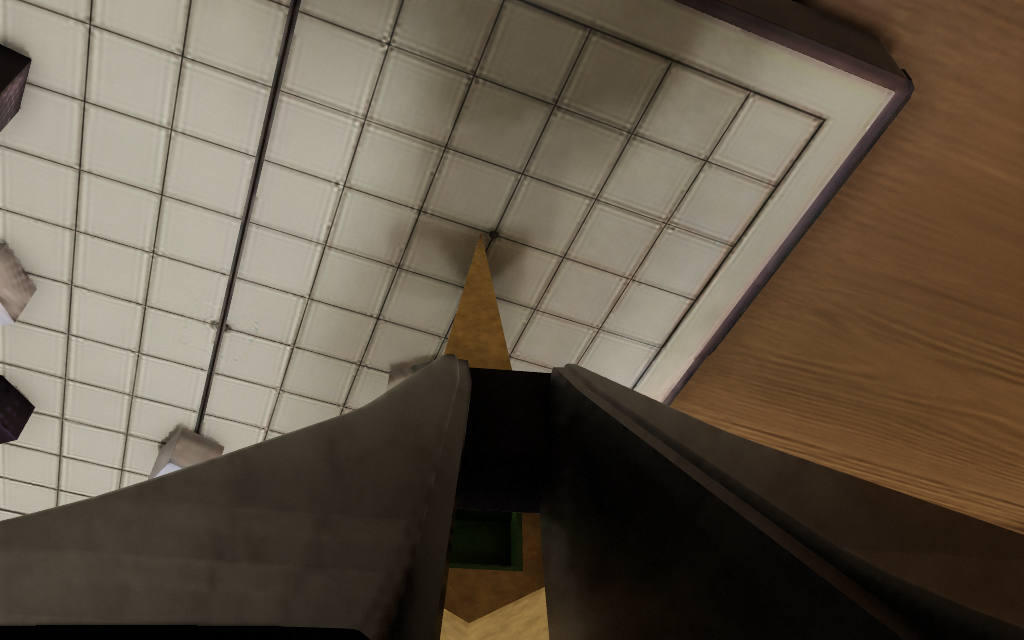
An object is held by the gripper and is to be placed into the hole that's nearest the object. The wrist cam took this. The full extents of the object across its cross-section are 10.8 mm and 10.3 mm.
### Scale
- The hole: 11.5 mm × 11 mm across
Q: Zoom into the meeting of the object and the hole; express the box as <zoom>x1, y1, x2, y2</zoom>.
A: <zoom>320, 310, 640, 630</zoom>
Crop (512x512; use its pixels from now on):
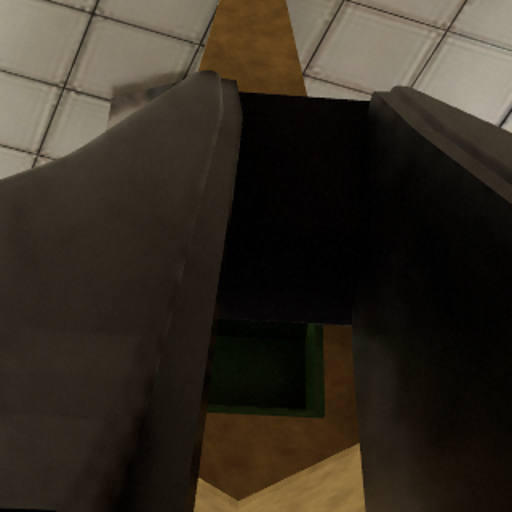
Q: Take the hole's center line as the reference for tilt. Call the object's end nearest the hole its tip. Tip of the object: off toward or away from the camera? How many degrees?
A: Away, 2°
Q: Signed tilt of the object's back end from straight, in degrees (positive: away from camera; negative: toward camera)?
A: -2°
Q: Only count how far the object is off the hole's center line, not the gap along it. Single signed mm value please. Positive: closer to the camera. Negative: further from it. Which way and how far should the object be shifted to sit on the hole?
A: -4.6
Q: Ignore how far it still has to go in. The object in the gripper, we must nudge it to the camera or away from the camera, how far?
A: Away from the camera, 4.6 mm.
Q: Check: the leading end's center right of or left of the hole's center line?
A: right
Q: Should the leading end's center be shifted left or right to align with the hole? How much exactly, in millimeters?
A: left, 2.0 mm
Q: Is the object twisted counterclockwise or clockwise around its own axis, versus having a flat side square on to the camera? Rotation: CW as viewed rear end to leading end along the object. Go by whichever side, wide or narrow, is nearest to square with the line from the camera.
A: counterclockwise
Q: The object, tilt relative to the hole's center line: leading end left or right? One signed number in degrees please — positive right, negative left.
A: 0
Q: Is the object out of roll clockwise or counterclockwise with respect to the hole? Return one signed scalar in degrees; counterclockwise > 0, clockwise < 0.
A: 0
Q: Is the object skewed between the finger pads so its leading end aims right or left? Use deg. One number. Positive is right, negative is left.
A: 0
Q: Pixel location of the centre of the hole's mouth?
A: (243, 346)
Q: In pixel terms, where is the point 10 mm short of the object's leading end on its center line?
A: (297, 167)
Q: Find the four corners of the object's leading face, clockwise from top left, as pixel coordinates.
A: (207, 195), (357, 204), (362, 327), (200, 318)
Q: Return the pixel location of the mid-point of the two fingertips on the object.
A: (287, 130)
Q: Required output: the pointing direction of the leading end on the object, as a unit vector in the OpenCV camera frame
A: [-0.11, 0.71, 0.69]
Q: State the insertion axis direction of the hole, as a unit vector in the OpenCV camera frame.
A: [-0.11, 0.74, 0.67]
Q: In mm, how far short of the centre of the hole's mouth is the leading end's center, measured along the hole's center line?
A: 17.5 mm
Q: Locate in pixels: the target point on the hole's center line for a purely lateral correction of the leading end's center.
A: (261, 204)
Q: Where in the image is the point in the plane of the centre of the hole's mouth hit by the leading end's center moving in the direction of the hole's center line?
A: (260, 399)
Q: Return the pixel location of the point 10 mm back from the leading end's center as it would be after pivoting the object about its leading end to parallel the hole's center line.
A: (297, 162)
